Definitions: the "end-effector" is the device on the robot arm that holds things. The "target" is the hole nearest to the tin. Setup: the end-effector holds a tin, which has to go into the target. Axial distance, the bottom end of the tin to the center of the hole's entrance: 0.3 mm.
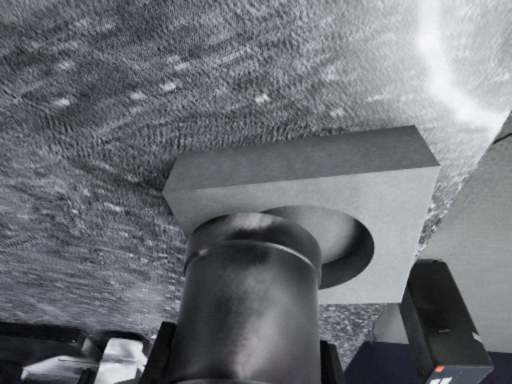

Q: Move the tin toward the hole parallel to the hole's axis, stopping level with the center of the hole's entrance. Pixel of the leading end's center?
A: x=253, y=256
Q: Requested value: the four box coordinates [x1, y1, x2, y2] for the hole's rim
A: [227, 205, 374, 291]
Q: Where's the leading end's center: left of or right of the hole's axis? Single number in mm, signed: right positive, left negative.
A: -25.2
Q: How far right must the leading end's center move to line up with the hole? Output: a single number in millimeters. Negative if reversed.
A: +25.2
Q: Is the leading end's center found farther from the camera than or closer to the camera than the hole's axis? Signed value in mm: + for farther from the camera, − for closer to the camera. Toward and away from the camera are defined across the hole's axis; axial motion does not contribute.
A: +3.0
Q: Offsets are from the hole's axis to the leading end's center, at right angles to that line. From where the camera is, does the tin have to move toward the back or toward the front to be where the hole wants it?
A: front
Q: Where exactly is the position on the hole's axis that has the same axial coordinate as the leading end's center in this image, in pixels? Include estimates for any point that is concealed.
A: x=298, y=255
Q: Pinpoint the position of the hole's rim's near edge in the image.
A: x=304, y=204
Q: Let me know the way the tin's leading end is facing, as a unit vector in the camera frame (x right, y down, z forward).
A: [0.07, -0.68, 0.73]
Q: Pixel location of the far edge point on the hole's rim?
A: x=294, y=291
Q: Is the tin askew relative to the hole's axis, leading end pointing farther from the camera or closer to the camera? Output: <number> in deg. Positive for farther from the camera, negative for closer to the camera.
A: 0
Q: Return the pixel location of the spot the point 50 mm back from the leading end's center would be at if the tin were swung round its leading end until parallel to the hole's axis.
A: x=244, y=352
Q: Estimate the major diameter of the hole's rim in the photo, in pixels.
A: 147 px
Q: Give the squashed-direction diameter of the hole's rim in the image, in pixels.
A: 86 px
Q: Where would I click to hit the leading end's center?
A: x=253, y=256
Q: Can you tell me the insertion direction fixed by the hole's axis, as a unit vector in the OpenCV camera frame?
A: [0.07, -0.68, 0.73]
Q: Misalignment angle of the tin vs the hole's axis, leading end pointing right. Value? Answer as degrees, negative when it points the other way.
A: 0
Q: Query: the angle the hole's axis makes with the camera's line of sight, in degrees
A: 55 degrees
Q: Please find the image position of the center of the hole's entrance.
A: x=298, y=254
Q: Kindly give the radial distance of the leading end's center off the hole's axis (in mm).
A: 25.4 mm
